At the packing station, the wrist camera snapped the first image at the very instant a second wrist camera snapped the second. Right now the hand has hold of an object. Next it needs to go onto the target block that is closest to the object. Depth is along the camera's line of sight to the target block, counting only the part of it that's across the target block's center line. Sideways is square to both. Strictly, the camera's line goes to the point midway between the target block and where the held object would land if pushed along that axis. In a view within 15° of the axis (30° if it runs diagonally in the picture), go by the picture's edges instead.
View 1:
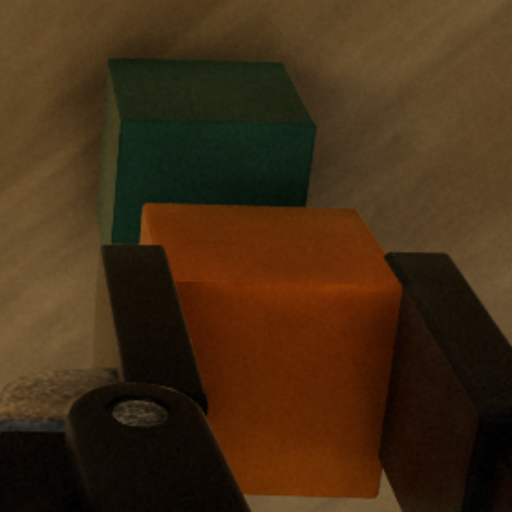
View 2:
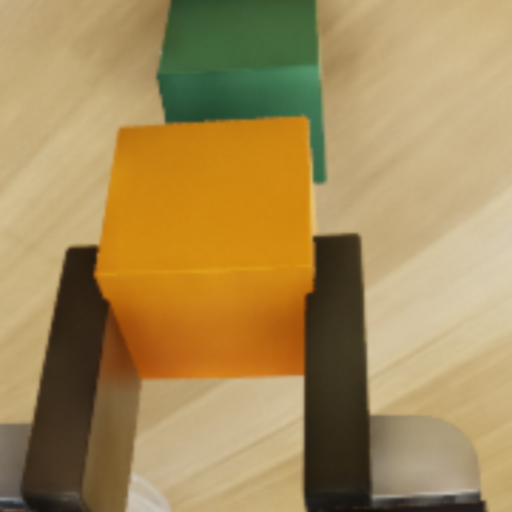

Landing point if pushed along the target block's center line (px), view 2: (228, 110)
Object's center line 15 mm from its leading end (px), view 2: (218, 265)

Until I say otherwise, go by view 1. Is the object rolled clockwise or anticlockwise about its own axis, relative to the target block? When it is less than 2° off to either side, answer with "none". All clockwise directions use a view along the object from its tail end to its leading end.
none
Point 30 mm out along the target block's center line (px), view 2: (236, 274)
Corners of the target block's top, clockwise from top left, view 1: (120, 119), (319, 124), (294, 300), (106, 295)
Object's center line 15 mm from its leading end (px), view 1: (259, 353)
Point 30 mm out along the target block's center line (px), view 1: (243, 320)
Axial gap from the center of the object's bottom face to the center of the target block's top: 0.016 m

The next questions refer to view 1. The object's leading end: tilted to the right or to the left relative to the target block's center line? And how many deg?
1° left

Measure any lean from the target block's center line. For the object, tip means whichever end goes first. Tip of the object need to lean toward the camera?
Yes

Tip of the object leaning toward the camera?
No
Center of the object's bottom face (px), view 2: (222, 182)
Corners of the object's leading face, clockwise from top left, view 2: (117, 124), (307, 113), (317, 233), (150, 240)
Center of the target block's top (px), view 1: (209, 212)
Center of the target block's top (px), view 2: (245, 133)
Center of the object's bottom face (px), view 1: (239, 302)

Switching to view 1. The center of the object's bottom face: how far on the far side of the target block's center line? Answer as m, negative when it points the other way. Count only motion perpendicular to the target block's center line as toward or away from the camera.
+0.005

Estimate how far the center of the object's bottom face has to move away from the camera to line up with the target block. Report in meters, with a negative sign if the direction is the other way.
-0.005
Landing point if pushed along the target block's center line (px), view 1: (221, 246)

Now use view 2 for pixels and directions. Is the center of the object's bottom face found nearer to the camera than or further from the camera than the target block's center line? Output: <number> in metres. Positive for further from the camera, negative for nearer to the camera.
-0.004

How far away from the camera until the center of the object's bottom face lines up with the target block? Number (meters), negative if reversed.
+0.004
